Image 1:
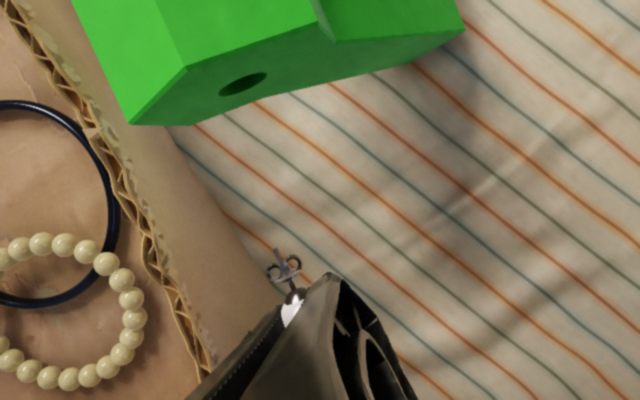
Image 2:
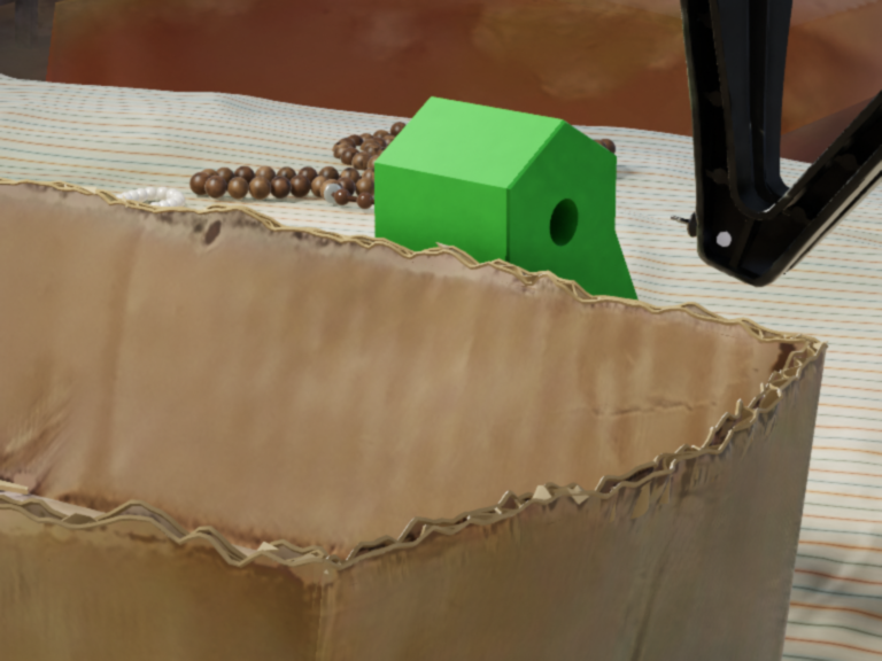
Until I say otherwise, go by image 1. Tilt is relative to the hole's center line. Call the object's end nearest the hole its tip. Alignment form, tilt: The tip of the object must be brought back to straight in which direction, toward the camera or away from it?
The tip must be brought back 4° away from the camera.
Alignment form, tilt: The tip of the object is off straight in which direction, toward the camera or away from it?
The tip is off straight by 4° toward the camera.
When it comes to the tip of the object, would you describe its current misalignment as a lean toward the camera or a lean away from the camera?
Toward
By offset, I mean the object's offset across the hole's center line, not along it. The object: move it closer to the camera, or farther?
Farther
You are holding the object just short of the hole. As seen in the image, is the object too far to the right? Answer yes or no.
No
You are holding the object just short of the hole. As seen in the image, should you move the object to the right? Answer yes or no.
Yes
